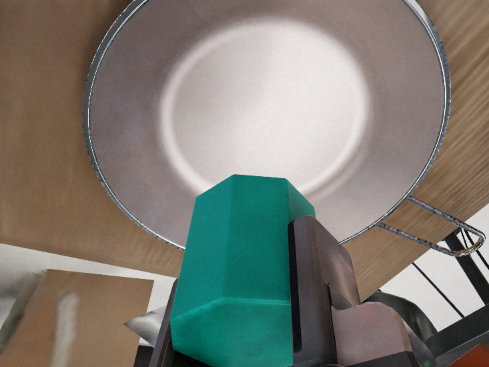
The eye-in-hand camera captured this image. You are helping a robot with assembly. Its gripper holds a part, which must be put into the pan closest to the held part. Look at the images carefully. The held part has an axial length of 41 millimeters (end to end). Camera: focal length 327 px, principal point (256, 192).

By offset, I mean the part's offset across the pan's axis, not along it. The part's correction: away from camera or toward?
Toward the camera.

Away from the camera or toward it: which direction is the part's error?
Away from the camera.

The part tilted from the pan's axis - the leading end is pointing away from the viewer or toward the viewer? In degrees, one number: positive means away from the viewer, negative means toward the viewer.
1

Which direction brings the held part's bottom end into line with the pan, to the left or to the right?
right

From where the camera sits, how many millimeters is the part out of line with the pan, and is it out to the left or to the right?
8.7 mm, to the left

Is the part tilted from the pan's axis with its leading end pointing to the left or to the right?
right

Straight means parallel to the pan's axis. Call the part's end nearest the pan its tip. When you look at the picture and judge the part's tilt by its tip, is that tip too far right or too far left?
The tip is too far right.

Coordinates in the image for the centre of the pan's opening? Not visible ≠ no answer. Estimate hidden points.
(269, 159)

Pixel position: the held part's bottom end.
(253, 218)

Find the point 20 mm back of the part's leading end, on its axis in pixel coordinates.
(252, 269)

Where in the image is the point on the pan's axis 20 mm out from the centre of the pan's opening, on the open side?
(275, 193)

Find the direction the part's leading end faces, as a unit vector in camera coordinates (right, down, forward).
[0.01, -0.66, 0.75]

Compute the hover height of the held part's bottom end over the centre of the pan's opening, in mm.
28.9

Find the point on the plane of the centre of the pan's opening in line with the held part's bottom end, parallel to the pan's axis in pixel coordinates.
(248, 165)

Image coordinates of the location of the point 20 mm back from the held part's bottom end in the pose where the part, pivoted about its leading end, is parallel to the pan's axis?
(257, 269)
